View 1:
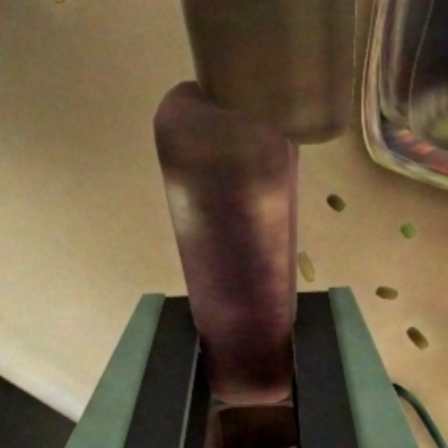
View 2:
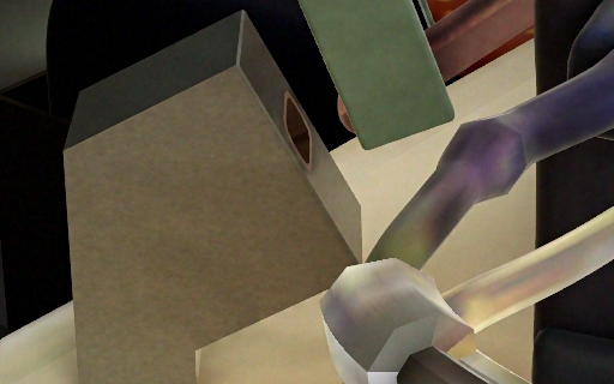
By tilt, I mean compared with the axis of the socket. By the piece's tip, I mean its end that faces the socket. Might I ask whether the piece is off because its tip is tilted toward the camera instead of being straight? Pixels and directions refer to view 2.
No
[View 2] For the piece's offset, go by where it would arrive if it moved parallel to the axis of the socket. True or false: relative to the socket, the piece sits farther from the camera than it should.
True
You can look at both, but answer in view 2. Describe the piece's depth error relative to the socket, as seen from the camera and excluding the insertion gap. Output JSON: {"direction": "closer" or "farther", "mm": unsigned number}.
{"direction": "farther", "mm": 1}
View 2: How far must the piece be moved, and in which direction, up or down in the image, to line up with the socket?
2 mm up
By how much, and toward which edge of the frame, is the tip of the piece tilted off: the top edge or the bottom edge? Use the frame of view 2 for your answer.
8° toward the bottom edge
